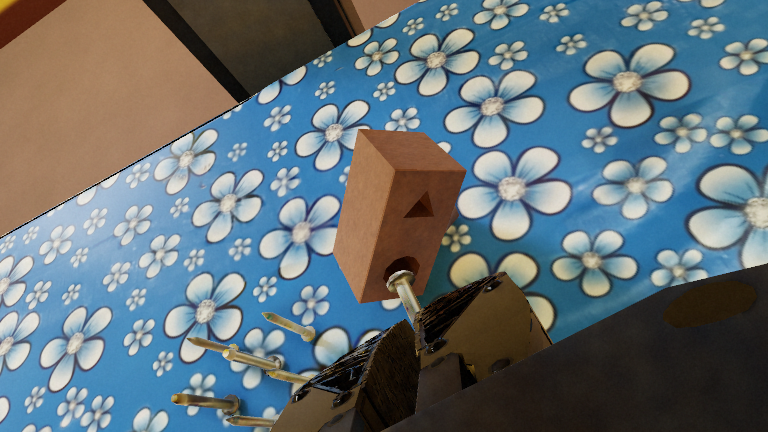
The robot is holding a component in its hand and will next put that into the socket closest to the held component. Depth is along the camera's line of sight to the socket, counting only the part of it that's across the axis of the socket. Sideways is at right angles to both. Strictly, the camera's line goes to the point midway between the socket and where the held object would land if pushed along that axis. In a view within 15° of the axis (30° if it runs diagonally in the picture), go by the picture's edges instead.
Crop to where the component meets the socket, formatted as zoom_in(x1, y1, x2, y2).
zoom_in(350, 200, 470, 320)
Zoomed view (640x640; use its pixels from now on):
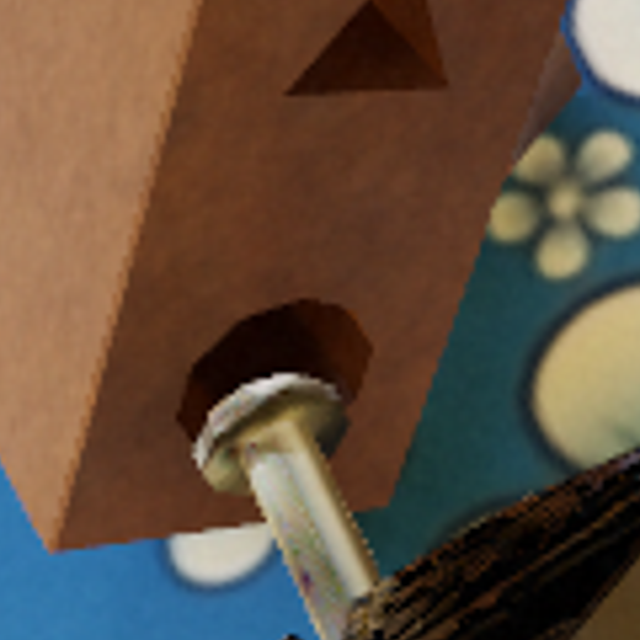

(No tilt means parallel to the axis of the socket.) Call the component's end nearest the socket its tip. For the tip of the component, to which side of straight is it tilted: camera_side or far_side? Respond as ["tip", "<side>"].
["tip", "camera_side"]

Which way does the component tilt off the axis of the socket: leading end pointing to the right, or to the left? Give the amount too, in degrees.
7° right

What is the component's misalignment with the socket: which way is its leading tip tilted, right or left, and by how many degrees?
Right, 7 degrees

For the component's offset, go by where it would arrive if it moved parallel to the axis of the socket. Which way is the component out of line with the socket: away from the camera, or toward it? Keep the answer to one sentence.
It is out of line toward the camera.

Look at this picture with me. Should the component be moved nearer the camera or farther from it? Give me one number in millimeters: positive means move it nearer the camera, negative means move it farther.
-6.6 mm

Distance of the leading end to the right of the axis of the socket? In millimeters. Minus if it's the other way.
-2.2

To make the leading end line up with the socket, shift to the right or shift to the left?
Right

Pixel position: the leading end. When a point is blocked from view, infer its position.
(259, 409)

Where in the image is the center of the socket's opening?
(276, 382)

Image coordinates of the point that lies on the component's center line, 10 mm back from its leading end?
(310, 518)

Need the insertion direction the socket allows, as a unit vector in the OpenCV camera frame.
[-0.40, -0.55, 0.73]

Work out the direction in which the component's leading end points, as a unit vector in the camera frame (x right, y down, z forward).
[-0.34, -0.68, 0.65]

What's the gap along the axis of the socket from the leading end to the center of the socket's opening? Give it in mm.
6.7 mm

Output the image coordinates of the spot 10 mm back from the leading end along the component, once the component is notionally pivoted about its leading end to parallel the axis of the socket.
(319, 502)

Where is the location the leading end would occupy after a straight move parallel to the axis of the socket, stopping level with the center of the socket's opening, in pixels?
(220, 351)
